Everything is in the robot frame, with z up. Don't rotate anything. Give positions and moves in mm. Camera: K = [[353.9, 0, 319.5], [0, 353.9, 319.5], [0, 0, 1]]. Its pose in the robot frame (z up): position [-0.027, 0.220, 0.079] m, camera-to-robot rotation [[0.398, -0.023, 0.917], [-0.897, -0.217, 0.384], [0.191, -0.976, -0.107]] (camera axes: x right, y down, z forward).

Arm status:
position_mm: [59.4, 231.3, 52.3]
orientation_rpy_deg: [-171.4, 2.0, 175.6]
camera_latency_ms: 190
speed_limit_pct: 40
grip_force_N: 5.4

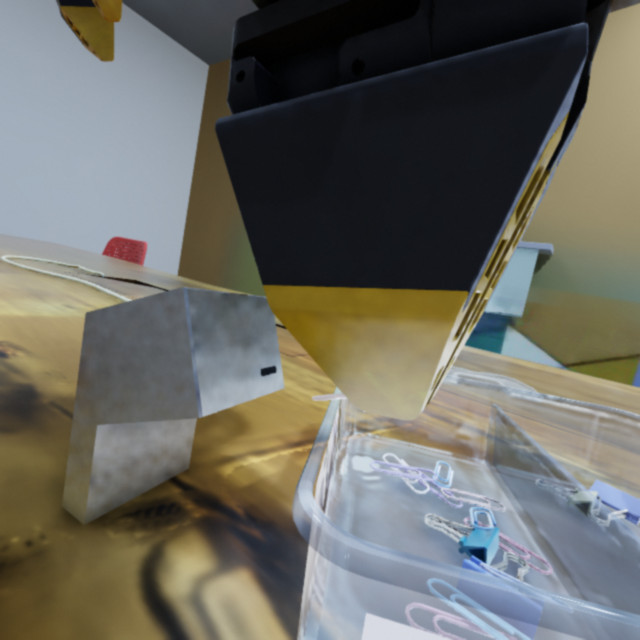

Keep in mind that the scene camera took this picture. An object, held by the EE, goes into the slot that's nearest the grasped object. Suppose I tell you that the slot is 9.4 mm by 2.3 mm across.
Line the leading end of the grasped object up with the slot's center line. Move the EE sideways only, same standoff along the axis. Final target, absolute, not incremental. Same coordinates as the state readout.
[65.5, 234.5, 60.3]
